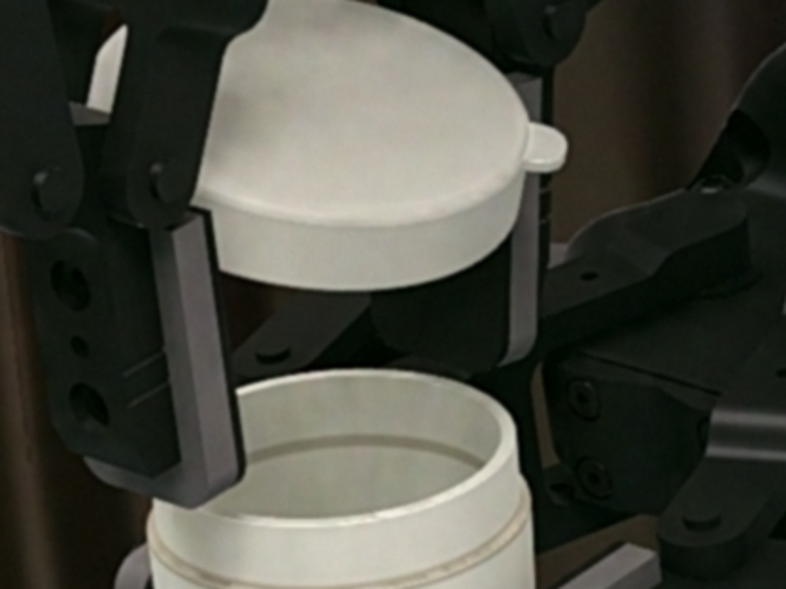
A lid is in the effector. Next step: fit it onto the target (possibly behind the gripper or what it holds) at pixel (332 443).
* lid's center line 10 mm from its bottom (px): (312, 101)
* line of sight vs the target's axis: 66 deg
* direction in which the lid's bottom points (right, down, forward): [-0.14, 0.82, 0.55]
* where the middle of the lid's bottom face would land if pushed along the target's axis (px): (327, 443)

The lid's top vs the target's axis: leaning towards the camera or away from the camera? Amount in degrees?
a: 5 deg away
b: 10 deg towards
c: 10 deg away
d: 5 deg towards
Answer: b

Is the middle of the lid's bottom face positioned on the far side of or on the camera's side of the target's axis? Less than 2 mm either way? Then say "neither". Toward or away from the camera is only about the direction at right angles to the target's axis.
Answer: neither

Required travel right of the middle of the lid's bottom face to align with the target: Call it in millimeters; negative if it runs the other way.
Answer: 0.5

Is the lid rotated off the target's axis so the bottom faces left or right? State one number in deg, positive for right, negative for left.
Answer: -13
